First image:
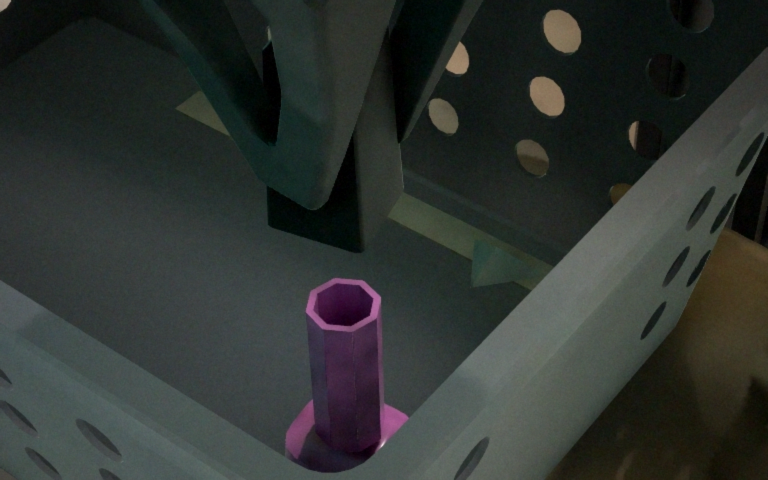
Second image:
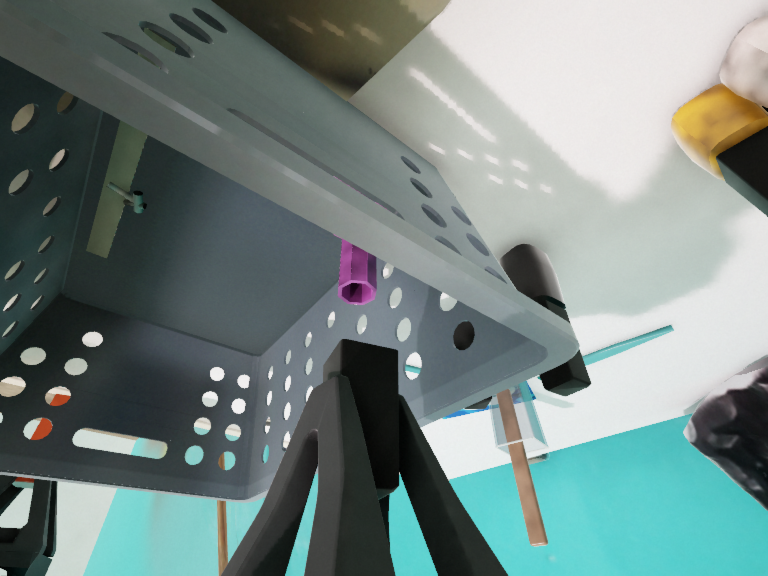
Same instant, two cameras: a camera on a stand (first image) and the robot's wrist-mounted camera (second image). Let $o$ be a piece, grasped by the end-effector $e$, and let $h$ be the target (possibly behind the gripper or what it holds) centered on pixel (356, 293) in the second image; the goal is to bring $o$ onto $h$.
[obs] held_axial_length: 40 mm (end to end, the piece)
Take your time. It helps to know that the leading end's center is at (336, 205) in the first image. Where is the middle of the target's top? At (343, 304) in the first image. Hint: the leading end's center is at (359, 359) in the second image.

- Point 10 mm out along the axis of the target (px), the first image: (341, 268)
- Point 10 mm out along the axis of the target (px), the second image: (356, 314)
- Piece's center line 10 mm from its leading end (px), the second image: (359, 387)
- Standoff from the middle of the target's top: 28 mm
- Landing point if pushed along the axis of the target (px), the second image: (361, 293)
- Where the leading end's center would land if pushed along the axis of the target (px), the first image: (342, 310)
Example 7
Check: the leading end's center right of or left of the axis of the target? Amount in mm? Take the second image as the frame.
2 mm right
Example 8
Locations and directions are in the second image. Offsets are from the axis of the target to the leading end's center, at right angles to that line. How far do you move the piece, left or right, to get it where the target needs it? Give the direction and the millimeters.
2 mm left
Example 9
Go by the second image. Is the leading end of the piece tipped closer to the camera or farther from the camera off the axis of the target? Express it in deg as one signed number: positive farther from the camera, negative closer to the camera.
0
